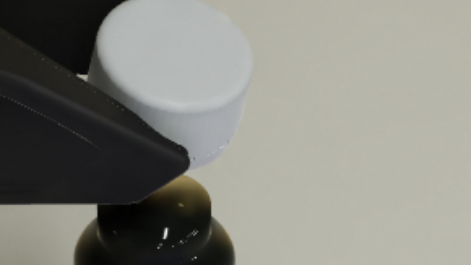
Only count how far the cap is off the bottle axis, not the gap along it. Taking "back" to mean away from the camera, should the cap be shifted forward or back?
forward

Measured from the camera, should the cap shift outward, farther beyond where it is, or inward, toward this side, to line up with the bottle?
Inward

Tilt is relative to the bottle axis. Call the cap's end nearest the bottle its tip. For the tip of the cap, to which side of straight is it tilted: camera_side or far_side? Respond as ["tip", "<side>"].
["tip", "far_side"]

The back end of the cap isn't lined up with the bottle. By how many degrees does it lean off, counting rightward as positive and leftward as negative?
+10°

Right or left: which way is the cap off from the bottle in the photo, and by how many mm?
Right, 1.2 mm
